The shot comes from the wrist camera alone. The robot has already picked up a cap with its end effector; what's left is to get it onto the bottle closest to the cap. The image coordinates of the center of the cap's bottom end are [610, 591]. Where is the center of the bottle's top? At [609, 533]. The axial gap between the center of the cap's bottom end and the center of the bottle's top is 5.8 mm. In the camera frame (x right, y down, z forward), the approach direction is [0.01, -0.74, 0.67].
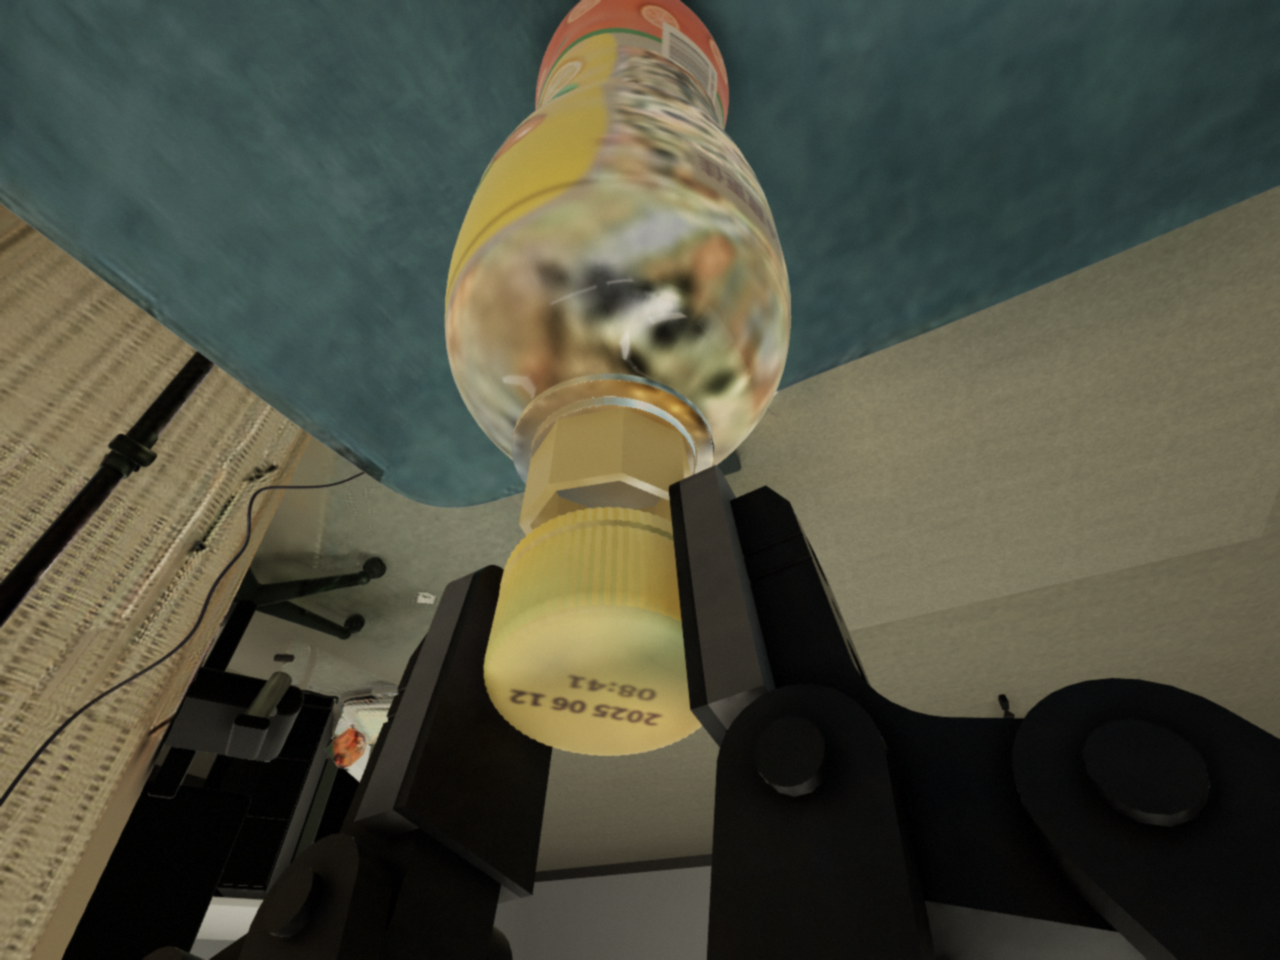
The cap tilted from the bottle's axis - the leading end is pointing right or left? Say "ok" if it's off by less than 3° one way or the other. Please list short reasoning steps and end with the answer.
Leading end at [610, 591]
10 mm back along its center line: [608, 646]
If it were straight, that would be at [607, 656]
The difference has a component of 0.4 px right
At about 7.63 px/mm, that's 0.4 / 7.63 = 0.1 mm
Its tail end leans asin(0.1 / 10) = 1° that way, so its leading end points left
Answer: ok
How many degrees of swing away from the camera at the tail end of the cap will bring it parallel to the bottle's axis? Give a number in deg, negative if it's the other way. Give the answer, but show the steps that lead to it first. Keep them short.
Leading end at [610, 591]
10 mm back along its center line: [608, 646]
If it were straight, that would be at [607, 656]
The difference has a component of 8.1 px toward the camera
At about 3.52 px/mm, that's 8.1 / 3.52 = 2.3 mm
Its tail end leans asin(2.3 / 10) = 13° that way, so its leading end points away from the camera
Answer: +13
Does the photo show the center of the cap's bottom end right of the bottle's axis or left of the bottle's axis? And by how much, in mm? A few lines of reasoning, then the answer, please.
Leading end at [610, 591], bottle at [609, 533]
Gap along the axis ≈ 5.8 mm
Pushed straight on, it lands at [612, 558]
Its miss has a component of 4.0 px right
Scale that way ≈ 6.83 px/mm
Offset = 4.0 / 6.83 = 0.6 mm
Answer: 0.6 mm right
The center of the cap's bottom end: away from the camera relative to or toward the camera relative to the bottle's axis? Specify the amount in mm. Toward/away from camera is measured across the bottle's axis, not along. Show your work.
Leading end at [610, 591], bottle at [609, 533]
Gap along the axis ≈ 5.8 mm
Pushed straight on, it lands at [612, 558]
Its miss has a component of 25.0 px away from the camera
Scale that way ≈ 4.04 px/mm
Offset = 25.0 / 4.04 = 6.2 mm
Answer: 6.2 mm away
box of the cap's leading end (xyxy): [502, 506, 717, 661]
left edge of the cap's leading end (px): [502, 587]
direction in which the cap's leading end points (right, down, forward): [-0.01, -0.56, 0.83]
